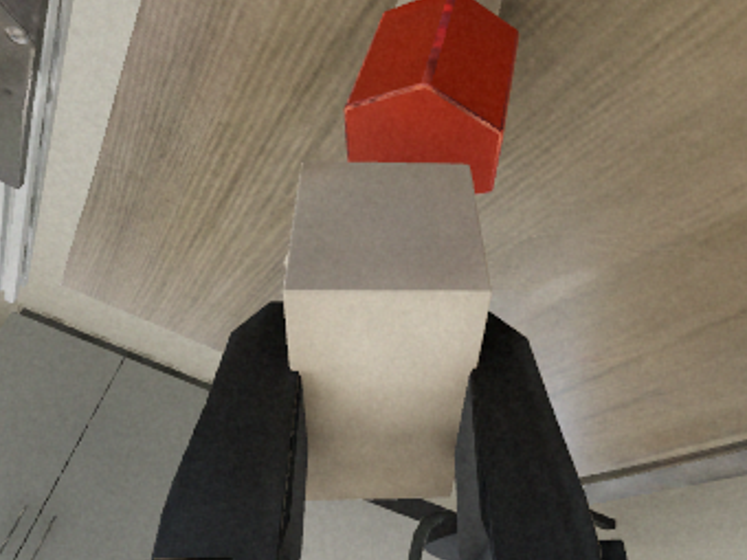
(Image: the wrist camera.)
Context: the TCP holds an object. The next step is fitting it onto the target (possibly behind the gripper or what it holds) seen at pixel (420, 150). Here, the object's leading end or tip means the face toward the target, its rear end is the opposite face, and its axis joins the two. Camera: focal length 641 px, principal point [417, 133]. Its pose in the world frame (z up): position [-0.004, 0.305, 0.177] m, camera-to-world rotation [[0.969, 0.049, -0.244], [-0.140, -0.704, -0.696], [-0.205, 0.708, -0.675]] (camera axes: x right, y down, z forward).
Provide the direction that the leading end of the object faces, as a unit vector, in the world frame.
[-0.27, -0.14, -0.95]
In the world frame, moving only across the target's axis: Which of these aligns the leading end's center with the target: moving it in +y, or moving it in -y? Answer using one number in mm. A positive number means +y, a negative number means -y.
-2.3
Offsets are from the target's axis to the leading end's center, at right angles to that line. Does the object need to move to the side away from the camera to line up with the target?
Yes
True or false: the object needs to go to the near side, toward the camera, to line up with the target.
False
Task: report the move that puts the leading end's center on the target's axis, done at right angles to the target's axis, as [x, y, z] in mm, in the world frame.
[-0.2, -2.3, 0.0]
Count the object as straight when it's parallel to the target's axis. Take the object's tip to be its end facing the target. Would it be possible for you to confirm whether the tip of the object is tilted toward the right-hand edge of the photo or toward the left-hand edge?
It is tilted toward the left-hand edge.
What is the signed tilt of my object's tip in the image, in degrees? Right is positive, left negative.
-12°
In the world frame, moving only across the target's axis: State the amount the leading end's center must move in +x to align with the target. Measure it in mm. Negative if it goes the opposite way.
-0.2
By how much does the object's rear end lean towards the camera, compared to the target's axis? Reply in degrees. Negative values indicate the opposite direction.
+13
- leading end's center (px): [381, 280]
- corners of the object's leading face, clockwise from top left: [301, 159], [470, 162], [439, 371], [312, 371]
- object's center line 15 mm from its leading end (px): [381, 343]
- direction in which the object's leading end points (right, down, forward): [-0.05, -0.59, 0.80]
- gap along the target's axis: 39.0 mm
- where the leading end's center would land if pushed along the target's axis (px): [419, 143]
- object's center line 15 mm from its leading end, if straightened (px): [361, 349]
